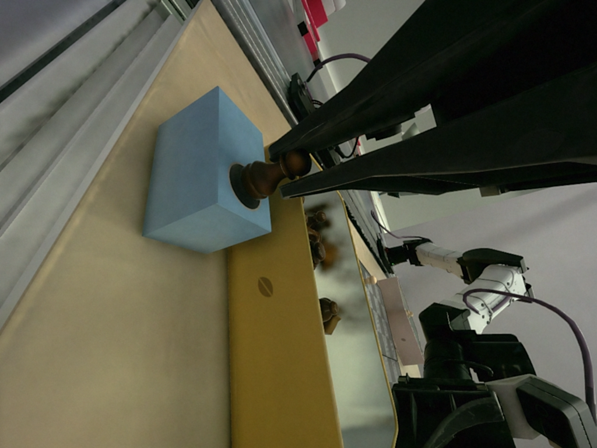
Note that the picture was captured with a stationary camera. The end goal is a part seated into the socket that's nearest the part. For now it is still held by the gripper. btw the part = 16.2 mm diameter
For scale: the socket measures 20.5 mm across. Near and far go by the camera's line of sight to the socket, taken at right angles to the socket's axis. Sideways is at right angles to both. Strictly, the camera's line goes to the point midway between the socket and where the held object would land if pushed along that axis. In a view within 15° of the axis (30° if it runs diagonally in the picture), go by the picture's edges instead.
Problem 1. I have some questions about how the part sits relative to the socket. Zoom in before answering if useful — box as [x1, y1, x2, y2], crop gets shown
[210, 100, 340, 230]
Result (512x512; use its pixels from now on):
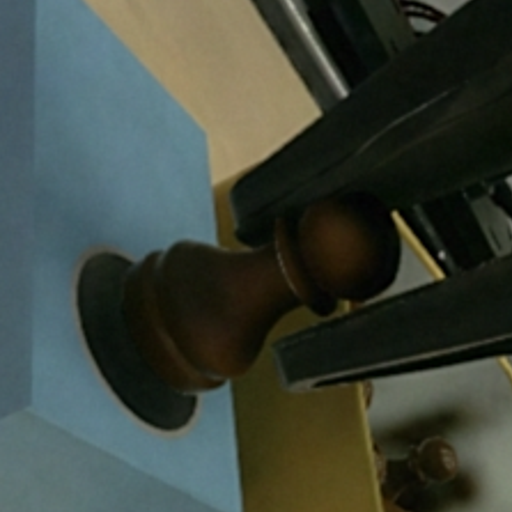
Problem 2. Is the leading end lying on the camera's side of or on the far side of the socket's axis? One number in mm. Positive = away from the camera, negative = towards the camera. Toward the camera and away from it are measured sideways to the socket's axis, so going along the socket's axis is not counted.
2
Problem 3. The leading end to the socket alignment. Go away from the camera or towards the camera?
towards
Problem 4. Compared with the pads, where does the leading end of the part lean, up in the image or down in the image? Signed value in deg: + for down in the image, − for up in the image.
3.3
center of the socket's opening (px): (142, 341)
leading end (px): (164, 331)
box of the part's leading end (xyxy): [116, 264, 206, 398]
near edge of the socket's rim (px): (94, 363)
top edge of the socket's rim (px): (98, 252)
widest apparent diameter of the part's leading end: 147 px
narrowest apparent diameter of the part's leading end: 68 px
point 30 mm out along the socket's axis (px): (389, 231)
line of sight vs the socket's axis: 60.1 degrees
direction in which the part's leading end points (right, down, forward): [-0.88, 0.31, 0.37]
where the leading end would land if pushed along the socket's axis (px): (152, 336)
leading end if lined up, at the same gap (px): (155, 336)
